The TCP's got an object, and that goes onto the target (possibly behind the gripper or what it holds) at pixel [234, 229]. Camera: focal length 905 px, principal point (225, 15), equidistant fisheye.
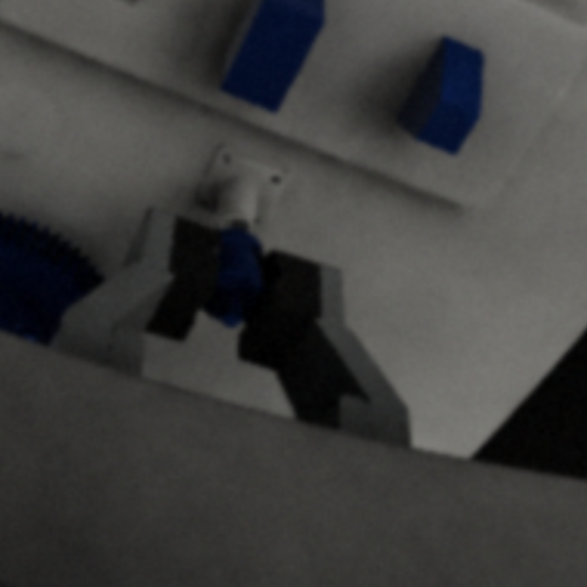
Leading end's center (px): (230, 253)
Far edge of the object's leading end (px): (226, 280)
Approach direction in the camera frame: [0.10, -0.41, 0.91]
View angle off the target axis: 38.3°
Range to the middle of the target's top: 19.5 cm
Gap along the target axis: 11 mm
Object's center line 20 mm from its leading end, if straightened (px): (220, 321)
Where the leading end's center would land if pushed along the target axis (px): (234, 222)
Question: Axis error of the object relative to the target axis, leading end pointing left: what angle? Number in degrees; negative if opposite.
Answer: 5.4
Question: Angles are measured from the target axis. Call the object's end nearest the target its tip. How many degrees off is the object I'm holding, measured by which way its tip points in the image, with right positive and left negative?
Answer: -5.4°
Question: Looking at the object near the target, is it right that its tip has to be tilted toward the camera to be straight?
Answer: Yes
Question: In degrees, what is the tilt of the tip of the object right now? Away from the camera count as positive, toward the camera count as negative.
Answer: +4.4°
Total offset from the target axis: 2 mm
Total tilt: 7.0°
